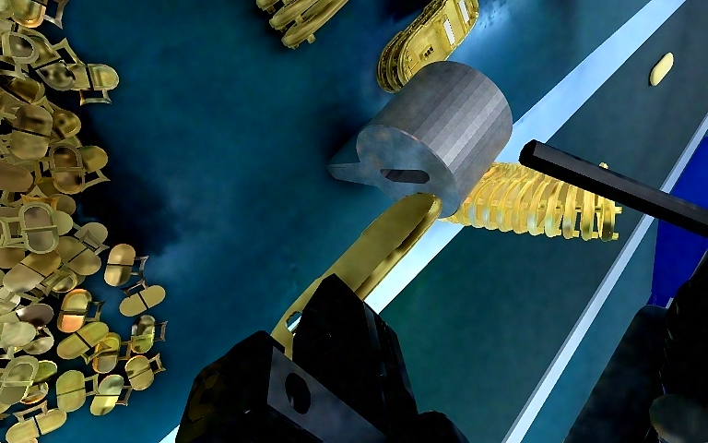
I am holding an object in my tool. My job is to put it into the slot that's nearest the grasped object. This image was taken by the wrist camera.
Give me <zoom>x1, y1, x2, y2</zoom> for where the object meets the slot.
<zoom>300, 80, 660, 440</zoom>
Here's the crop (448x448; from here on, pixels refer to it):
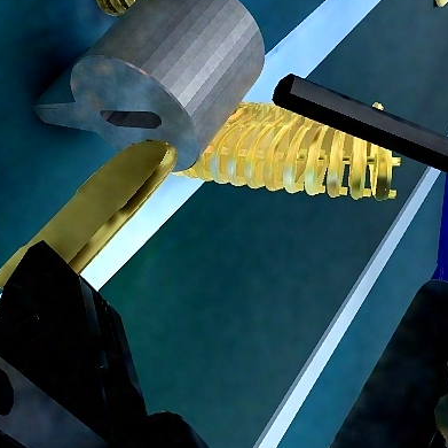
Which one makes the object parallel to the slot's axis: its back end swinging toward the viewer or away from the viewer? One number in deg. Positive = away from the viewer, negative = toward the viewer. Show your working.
If it were straight, the object would be seen about 61° from end-on
It's seen about 63° from end-on
Its back end leans 63 - 61 = 2° away from the viewer, so its leading end points toward the viewer
Final answer: -2
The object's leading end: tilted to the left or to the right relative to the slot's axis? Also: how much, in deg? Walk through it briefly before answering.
Leading end at (161, 143)
50 mm back along its center line: (73, 237)
If it were straight, that would be at (82, 244)
The difference has a component of 11.0 px to the left
At about 2.9 px/mm, that's 11.0 / 2.9 = 3.8 mm
Its back end leans asin(3.8 / 50) = 4° that way, so its leading end points to the right
Final answer: 4° right
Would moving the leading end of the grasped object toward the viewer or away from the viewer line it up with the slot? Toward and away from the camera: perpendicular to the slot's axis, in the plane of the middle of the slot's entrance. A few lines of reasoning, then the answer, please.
Leading end at (161, 143), slot at (129, 119)
Gap along the axis ≈ 2.8 mm
Pushed straight in, it lands at (165, 138)
Its miss has a component of 7.9 px toward the viewer
Scale that way ≈ 1.29 px/mm
Offset = 7.9 / 1.29 = 6.1 mm
Final answer: away
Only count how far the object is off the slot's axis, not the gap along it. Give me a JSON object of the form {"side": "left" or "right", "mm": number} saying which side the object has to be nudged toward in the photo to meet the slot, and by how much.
{"side": "left", "mm": 15.4}
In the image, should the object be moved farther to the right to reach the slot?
No
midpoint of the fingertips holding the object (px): (46, 256)
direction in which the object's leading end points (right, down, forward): [0.68, -0.68, 0.27]
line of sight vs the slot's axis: 61°
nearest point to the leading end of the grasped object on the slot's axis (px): (125, 124)
